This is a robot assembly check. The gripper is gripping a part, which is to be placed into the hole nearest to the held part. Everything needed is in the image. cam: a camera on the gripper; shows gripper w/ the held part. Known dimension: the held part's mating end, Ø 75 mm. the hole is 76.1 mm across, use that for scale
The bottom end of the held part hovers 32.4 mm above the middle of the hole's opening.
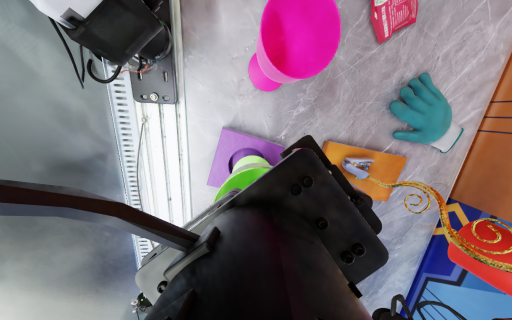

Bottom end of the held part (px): (252, 175)
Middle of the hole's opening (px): (247, 166)
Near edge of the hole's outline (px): (242, 148)
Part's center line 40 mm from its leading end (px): (253, 180)
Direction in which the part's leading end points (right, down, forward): [-0.06, -0.11, 0.99]
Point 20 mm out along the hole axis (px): (248, 169)
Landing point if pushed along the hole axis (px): (250, 169)

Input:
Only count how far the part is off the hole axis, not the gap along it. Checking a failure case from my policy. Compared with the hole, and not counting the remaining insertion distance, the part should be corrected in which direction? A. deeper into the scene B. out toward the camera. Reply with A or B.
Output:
B

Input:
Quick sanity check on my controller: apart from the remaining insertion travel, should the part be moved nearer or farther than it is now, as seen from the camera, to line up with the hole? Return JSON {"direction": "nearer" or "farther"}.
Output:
{"direction": "nearer"}

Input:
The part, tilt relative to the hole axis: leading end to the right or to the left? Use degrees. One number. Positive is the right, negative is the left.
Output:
1

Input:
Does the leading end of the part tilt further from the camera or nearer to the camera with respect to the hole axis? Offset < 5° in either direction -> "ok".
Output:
Further

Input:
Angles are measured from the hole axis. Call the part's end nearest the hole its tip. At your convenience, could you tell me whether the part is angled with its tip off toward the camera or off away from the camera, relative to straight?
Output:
Away
